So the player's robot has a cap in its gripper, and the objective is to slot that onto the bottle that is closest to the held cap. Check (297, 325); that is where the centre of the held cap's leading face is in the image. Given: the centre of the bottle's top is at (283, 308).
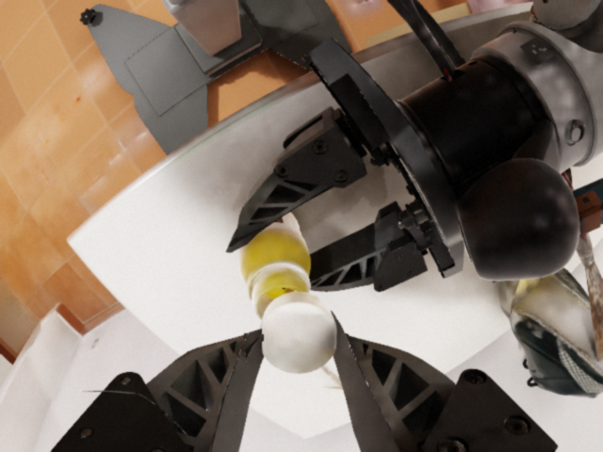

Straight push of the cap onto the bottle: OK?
Not yet. Swing the cap's back end 4 deg right and 26 deg farther from the camera, pivoting on its leading end. Shift the cap 4.7 mm left and 0.9 mm closer to the camera. Then push it straight on.
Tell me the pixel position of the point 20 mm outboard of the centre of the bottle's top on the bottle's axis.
(289, 340)
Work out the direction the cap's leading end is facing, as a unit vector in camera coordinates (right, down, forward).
[-0.03, -0.01, 1.00]
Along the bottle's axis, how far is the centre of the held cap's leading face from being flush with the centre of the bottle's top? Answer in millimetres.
11.8 mm
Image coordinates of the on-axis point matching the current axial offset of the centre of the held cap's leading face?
(287, 326)
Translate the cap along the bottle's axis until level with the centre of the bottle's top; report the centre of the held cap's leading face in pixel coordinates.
(293, 308)
